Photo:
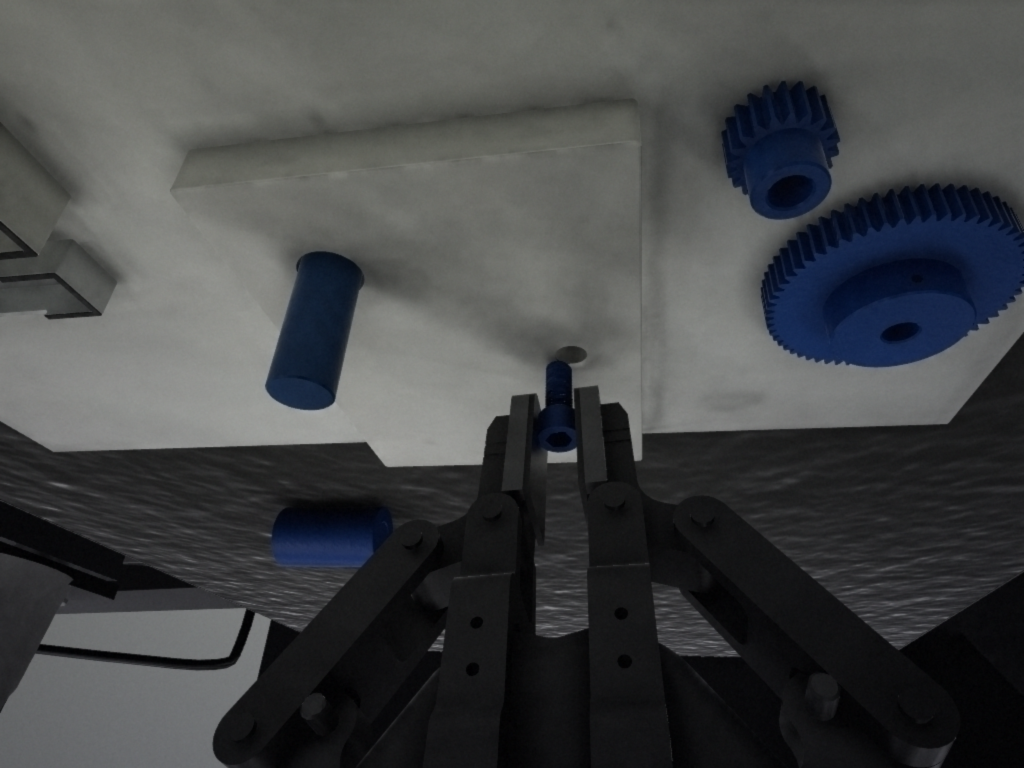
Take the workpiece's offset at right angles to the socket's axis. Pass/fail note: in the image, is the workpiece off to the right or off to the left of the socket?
Off to the left

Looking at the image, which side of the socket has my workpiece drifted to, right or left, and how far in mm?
Left, 3.7 mm

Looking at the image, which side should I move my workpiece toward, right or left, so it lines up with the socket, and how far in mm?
Right, 3.7 mm

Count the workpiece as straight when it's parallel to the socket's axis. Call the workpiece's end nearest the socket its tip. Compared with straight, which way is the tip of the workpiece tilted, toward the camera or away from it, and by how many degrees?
Away from the camera, 11°

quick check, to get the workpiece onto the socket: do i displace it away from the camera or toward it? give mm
toward the camera, 3.9 mm
